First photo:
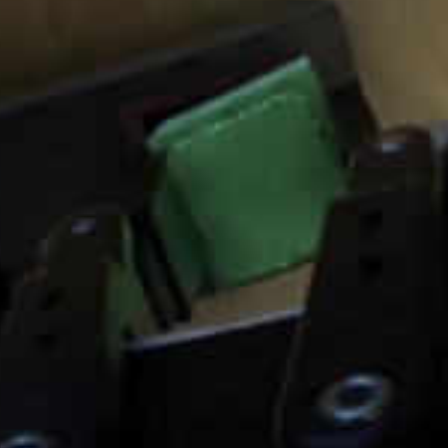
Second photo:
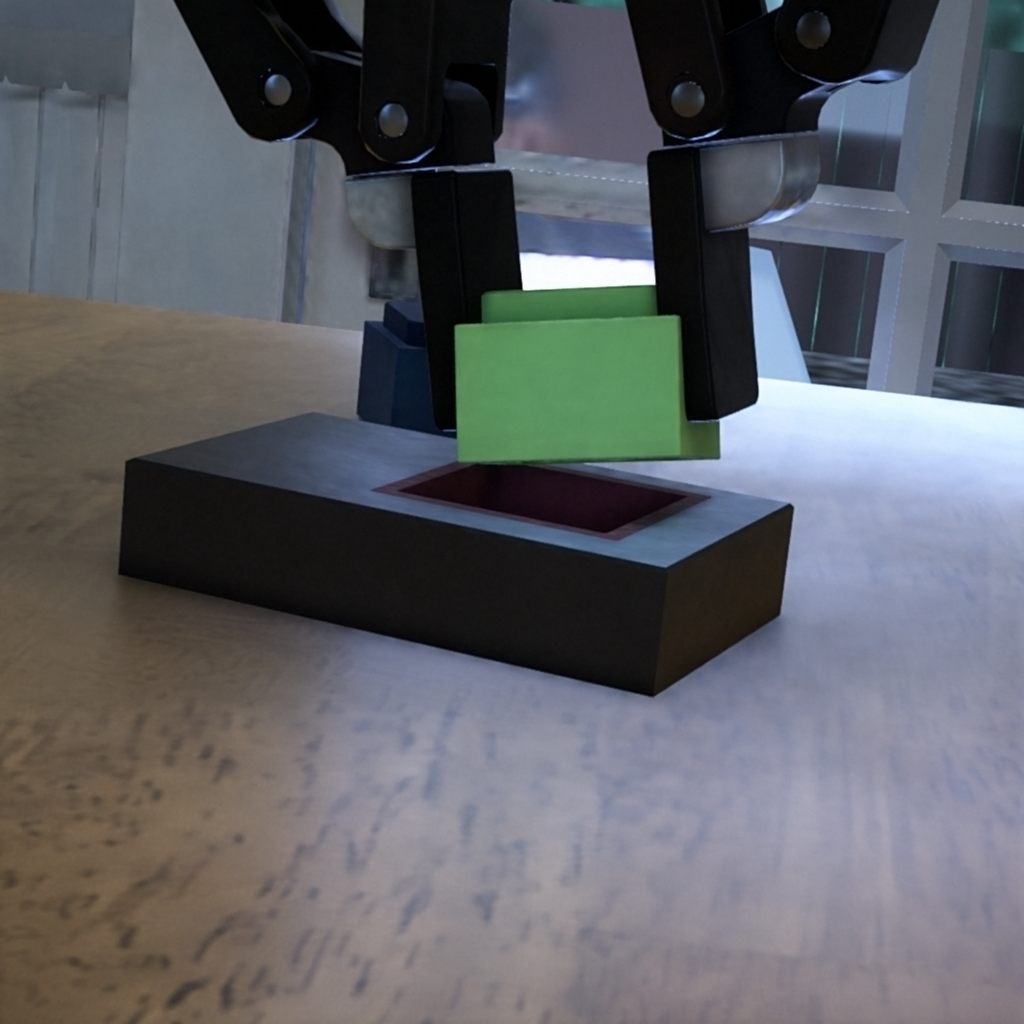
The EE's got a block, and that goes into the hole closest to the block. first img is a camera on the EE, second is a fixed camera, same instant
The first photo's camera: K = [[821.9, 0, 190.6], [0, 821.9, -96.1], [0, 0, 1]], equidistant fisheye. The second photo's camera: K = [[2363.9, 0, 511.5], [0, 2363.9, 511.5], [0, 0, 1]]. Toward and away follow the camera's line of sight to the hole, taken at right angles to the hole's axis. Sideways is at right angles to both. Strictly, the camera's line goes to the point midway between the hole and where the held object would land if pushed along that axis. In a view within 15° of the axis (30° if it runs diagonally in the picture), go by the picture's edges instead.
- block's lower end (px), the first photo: (268, 159)
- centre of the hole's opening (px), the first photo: (234, 165)
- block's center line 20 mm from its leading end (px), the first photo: (263, 184)
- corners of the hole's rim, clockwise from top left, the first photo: (134, 117), (287, 68), (327, 207), (181, 256)
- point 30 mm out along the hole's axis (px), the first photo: (261, 218)
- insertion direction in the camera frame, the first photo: [-0.10, 0.00, 0.99]
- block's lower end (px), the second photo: (593, 461)
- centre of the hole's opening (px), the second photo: (545, 493)
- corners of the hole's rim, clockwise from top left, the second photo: (395, 491), (491, 458), (688, 496), (606, 533)
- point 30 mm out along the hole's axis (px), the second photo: (567, 288)
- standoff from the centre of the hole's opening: 6 mm
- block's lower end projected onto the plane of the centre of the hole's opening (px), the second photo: (588, 500)
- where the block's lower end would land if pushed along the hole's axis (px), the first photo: (262, 151)
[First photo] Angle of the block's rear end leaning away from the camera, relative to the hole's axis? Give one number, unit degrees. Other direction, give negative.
-11
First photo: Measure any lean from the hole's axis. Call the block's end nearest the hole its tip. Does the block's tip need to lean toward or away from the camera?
It needs to lean toward the camera.
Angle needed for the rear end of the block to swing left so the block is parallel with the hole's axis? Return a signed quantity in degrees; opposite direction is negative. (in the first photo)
-10
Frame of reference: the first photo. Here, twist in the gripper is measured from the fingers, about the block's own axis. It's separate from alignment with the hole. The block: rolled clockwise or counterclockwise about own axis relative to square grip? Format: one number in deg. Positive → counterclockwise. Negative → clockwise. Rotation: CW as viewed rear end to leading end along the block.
+9
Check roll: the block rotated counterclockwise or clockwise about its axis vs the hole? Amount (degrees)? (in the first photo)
counterclockwise, 9 deg
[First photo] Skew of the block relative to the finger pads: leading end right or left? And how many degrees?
0 deg
